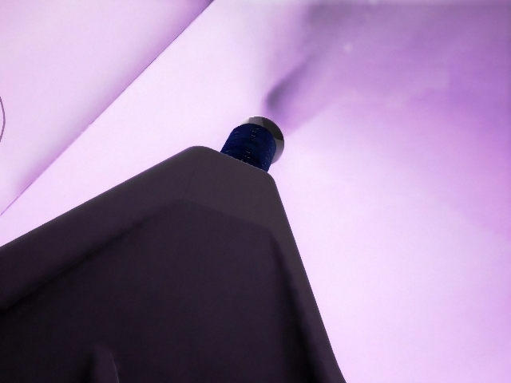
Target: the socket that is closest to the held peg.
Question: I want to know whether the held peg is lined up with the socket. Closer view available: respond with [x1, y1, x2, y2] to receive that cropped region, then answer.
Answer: [210, 60, 350, 200]
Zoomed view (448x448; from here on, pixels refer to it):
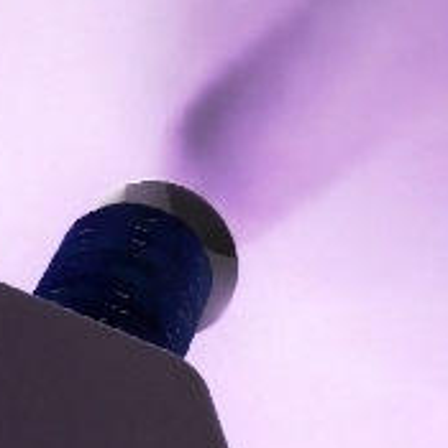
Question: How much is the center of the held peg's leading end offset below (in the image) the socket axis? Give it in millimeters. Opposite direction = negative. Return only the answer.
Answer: -2.1
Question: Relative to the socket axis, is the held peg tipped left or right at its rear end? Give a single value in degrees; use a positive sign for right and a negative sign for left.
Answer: 8
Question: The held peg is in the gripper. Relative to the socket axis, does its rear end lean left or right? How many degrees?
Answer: right, 8 deg
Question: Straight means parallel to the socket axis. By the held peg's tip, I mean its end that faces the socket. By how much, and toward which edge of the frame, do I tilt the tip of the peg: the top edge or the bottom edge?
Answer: 7° toward the bottom edge
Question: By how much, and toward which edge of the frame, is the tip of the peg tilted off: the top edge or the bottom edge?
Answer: 7° toward the top edge
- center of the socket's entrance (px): (158,261)
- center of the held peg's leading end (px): (135,270)
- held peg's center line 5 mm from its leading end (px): (113,317)
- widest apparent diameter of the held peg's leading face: 156 px
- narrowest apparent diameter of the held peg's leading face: 134 px
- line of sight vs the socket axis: 28 deg
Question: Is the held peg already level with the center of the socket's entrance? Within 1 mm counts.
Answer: no
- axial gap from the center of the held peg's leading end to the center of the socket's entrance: 7.1 mm
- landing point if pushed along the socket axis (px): (182,227)
